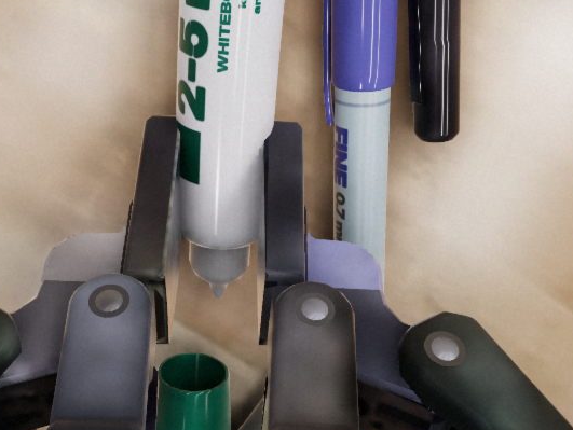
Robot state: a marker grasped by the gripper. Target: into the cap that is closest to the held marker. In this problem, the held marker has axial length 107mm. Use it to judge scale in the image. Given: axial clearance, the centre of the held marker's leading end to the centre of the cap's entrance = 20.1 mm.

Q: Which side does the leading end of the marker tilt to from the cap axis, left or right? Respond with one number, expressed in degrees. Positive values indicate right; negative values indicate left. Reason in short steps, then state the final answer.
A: Leading end at (217, 296)
50 mm back along its center line: (232, 57)
If it were straight, that would be at (235, 51)
The difference has a component of 3.5 px left
At about 5.62 px/mm, that's 3.5 / 5.62 = 0.6 mm
Its back end leans asin(0.6 / 50) = 1° that way, so its leading end points right
Answer: 1

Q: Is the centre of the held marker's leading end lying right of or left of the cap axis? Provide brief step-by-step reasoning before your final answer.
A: Leading end at (217, 296), cap at (193, 372)
Gap along the axis ≈ 20.1 mm
Pushed straight in, it lands at (211, 381)
Its miss has a component of 18.9 px right
Scale that way ≈ 4.73 px/mm
Offset = 18.9 / 4.73 = 4.0 mm
Answer: Right

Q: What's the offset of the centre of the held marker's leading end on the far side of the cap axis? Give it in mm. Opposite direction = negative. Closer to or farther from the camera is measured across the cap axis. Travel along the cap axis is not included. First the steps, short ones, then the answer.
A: Leading end at (217, 296), cap at (193, 372)
Gap along the axis ≈ 20.1 mm
Pushed straight in, it lands at (211, 381)
Its miss has a component of 8.0 px towards the camera
Scale that way ≈ 2.71 px/mm
Offset = 8.0 / 2.71 = 3.0 mm
Answer: -3.0

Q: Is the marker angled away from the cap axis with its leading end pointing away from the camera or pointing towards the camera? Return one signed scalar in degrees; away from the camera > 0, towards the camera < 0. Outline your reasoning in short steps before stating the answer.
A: If it were straight, the marker would be seen about 62° from end-on
It's seen about 57° from end-on
Its back end leans 62 - 57 = 5° towards the camera, so its leading end points away from the camera
Answer: 5
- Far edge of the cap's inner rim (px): (194, 354)
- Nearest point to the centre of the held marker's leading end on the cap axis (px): (198, 288)
